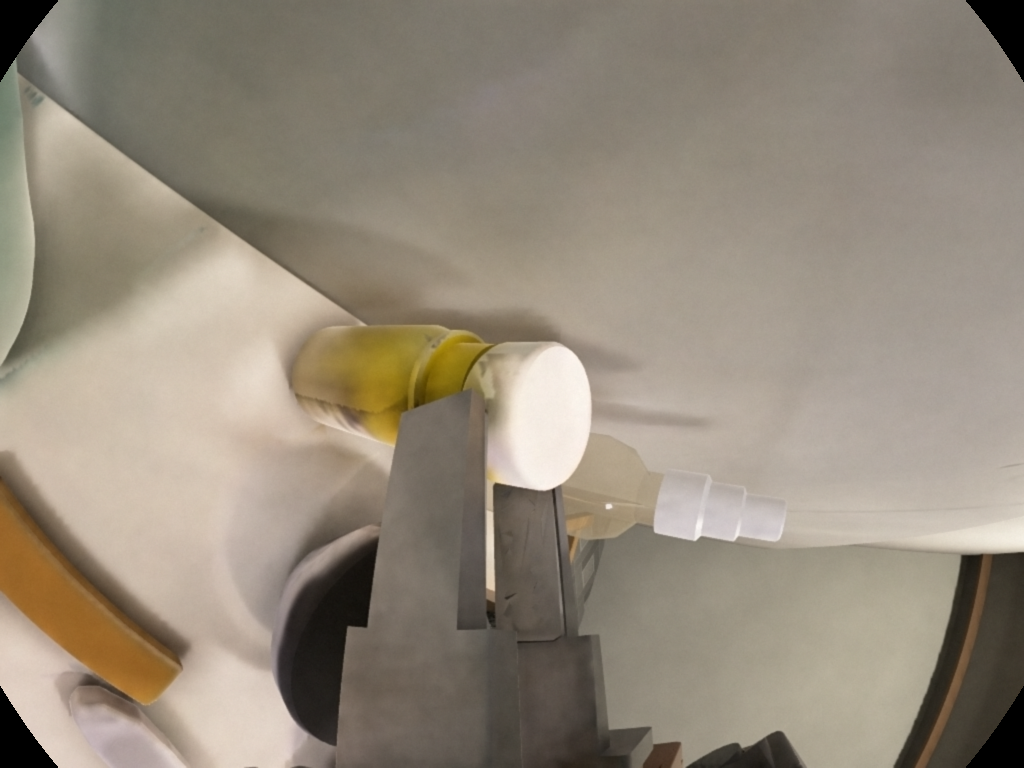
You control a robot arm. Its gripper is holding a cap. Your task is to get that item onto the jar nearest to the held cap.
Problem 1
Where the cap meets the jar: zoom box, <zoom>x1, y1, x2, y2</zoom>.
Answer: <zoom>350, 290, 590, 530</zoom>
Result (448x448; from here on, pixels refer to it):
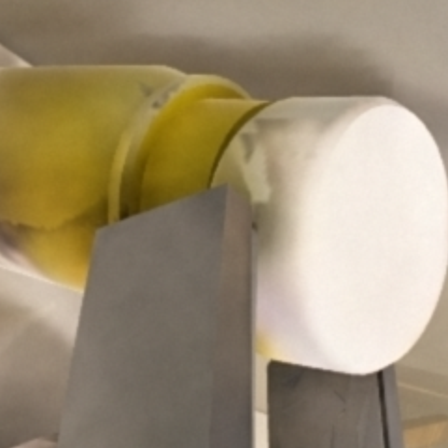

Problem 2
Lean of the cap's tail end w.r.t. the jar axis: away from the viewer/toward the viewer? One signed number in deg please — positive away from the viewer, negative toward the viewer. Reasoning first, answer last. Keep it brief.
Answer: Leading end at (292, 229)
10 mm back along its center line: (361, 234)
If it were straight, that would be at (364, 240)
The difference has a component of 3.6 px toward the viewer
At about 4.19 px/mm, that's 3.6 / 4.19 = 0.9 mm
Its tail end leans asin(0.9 / 10) = 5° that way, so its leading end points away from the viewer
Answer: -5

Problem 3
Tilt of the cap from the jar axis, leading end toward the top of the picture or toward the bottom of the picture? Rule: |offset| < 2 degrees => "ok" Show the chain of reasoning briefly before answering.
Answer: Leading end at (292, 229)
10 mm back along its center line: (361, 234)
If it were straight, that would be at (364, 240)
The difference has a component of 5.2 px toward the top of the picture
At about 8.84 px/mm, that's 5.2 / 8.84 = 0.6 mm
Its tail end leans asin(0.6 / 10) = 3° that way, so its leading end points toward the bottom of the picture
Answer: down

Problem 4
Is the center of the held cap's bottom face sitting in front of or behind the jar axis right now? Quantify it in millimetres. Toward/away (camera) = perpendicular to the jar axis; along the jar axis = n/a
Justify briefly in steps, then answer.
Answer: Leading end at (292, 229), jar at (271, 203)
Gap along the axis ≈ 5.2 mm
Pushed straight on, it lands at (257, 223)
Its miss has a component of 11.0 px toward the viewer
Scale that way ≈ 4.67 px/mm
Offset = 11.0 / 4.67 = 2.4 mm
Answer: in front, 2.4 mm
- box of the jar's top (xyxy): [204, 101, 325, 304]
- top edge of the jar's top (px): (286, 102)
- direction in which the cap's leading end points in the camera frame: [-0.79, -0.02, 0.62]
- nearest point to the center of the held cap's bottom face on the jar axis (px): (306, 208)
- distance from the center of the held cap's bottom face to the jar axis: 3.6 mm
